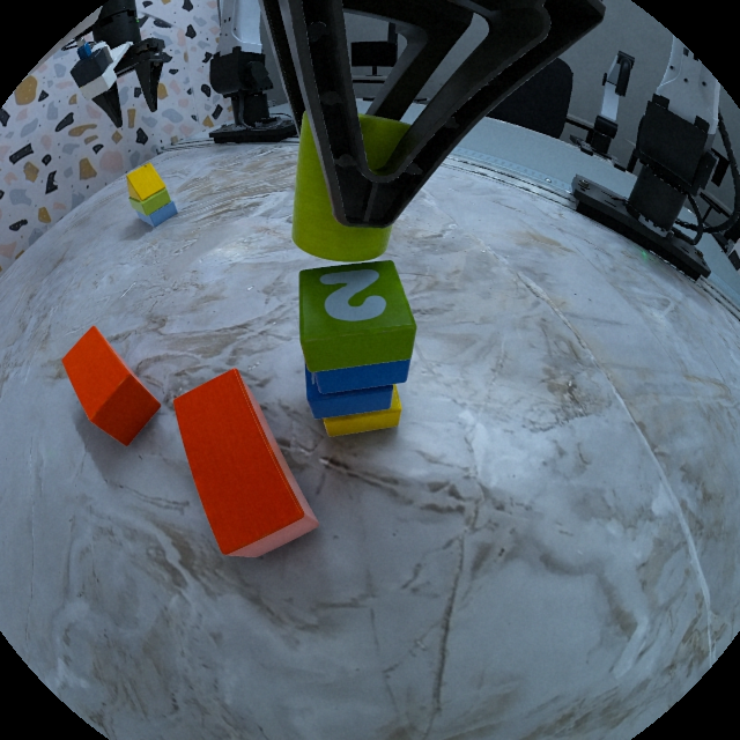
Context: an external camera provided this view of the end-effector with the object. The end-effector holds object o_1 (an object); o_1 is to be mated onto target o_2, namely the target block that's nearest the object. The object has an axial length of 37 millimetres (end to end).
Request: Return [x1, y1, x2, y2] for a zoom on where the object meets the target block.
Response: [190, 60, 530, 400]
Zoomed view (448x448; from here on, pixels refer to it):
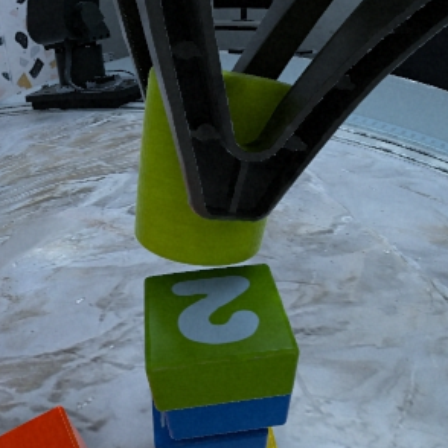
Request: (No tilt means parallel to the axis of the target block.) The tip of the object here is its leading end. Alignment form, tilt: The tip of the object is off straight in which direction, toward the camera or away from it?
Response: The tip is off straight by 7° toward the camera.
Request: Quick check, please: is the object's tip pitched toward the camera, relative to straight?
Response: Yes
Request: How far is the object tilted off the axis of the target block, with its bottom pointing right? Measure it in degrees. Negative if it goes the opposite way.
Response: -11
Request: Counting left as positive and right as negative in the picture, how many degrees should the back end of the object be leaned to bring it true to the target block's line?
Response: 11°
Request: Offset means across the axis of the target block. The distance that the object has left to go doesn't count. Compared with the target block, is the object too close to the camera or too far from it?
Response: Too far
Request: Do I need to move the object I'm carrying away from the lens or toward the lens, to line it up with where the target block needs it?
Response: I need to move it toward the lens.
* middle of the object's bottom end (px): (197, 237)
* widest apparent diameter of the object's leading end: 127 px
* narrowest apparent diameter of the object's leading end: 53 px
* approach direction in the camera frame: [0.00, 0.56, 0.83]
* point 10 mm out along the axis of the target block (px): (212, 267)
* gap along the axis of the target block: 5.4 mm
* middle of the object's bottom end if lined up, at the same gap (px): (213, 286)
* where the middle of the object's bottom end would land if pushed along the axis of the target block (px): (199, 256)
